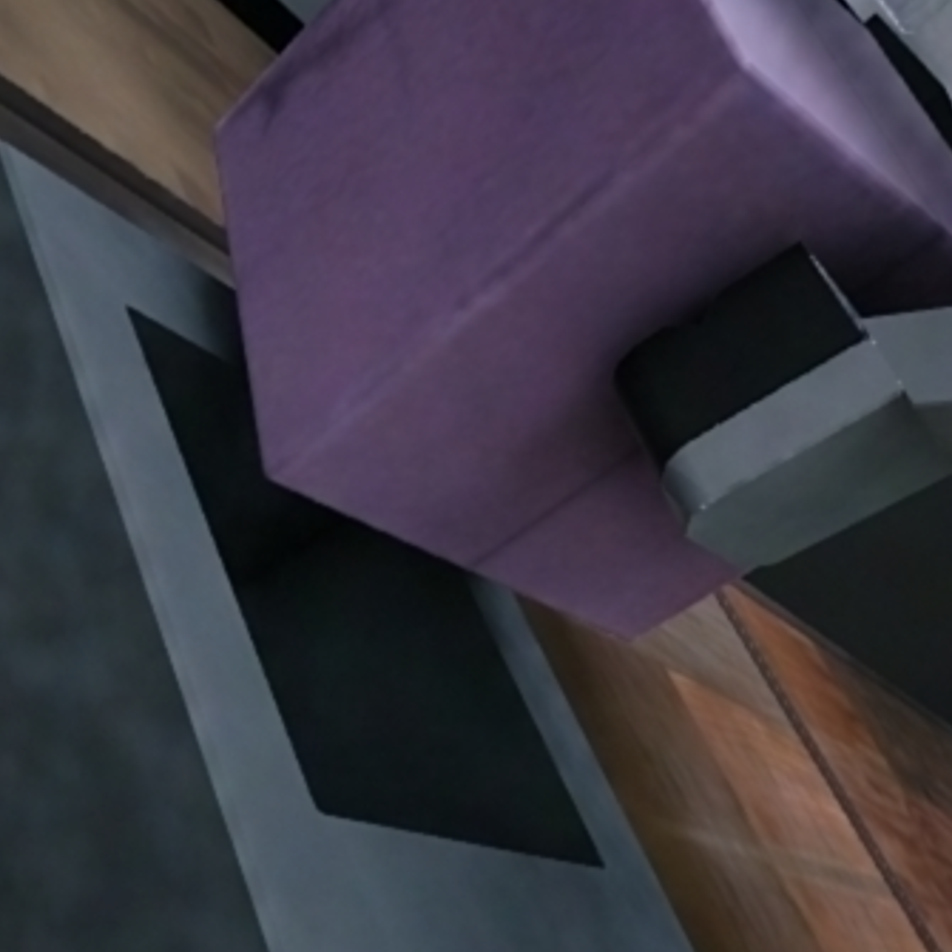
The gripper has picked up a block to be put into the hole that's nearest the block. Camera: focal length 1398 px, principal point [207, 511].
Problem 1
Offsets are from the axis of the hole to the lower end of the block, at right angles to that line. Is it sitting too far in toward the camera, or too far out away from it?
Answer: Too far out away from it

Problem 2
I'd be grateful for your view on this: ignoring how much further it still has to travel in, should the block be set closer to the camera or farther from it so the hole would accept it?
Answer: closer

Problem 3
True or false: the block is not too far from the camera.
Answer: False

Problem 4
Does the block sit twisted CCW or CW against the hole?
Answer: It sits twisted 13° CW.

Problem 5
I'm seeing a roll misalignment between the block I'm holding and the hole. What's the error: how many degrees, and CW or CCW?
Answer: 13° CW

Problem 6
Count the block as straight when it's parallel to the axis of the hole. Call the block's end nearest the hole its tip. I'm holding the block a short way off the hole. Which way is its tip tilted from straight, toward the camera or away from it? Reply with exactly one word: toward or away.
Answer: away

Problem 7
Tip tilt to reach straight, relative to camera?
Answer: 12° toward the camera.

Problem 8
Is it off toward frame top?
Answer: Yes

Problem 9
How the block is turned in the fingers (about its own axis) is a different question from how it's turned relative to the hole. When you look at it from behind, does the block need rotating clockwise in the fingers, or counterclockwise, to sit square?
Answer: counterclockwise
